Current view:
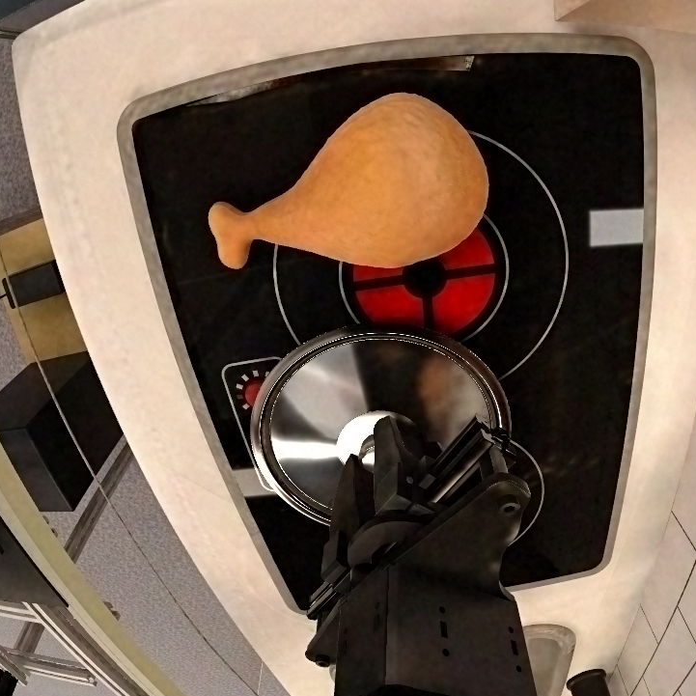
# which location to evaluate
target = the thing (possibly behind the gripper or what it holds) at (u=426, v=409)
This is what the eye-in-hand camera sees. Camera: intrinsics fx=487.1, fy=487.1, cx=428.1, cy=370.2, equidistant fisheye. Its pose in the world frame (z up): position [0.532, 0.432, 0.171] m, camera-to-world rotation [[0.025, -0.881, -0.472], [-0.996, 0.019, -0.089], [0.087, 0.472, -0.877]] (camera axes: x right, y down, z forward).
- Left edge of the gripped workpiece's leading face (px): (270,447)
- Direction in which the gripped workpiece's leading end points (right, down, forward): [-0.10, -0.48, 0.87]
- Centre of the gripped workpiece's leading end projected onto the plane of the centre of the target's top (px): (380,415)
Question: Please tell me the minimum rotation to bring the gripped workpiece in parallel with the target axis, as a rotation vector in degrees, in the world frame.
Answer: [-1, 1, 0]
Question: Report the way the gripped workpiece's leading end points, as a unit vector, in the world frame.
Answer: [0.01, 0.01, -1.00]
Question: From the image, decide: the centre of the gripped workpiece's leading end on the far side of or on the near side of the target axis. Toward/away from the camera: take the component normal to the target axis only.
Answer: Far side
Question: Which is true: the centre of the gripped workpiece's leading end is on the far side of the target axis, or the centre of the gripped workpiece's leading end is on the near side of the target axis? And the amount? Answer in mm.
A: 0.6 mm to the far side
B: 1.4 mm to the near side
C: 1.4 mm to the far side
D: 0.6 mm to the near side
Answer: C
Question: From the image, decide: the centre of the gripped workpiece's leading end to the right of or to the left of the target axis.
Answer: Left
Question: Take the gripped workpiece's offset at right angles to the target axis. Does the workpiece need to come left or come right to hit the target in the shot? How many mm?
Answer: Right, 18.9 mm
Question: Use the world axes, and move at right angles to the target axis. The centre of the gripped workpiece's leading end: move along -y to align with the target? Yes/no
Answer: Yes
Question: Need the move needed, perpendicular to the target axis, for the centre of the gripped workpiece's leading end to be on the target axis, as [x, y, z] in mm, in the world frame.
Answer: [2.6, -18.7, 0.0]
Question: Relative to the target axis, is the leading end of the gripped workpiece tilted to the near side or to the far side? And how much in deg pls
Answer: Near side, 0.7°
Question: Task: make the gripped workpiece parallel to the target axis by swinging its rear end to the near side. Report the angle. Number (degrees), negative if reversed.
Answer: +0.7
